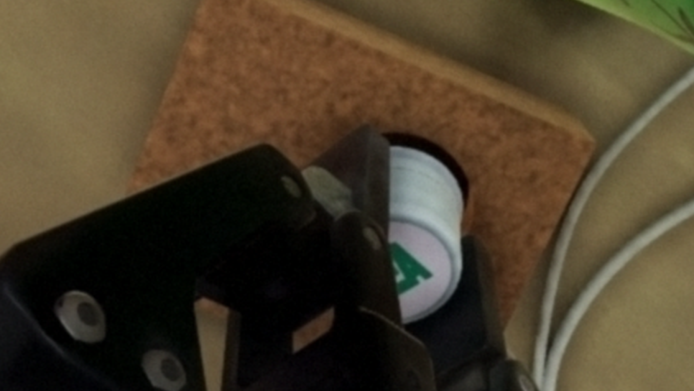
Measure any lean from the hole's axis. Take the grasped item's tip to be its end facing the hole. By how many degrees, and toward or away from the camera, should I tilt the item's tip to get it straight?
13 degrees, away from the camera.
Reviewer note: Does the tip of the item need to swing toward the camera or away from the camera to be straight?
The tip needs to swing 13° away from the camera.
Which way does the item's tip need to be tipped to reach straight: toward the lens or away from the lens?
Away from the lens, by 13°.
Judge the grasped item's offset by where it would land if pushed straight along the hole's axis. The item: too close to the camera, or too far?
Too close
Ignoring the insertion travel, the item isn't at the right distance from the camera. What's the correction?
Move it farther from the camera.
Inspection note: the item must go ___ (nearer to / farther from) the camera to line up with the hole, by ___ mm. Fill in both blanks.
Farther from, 2 mm
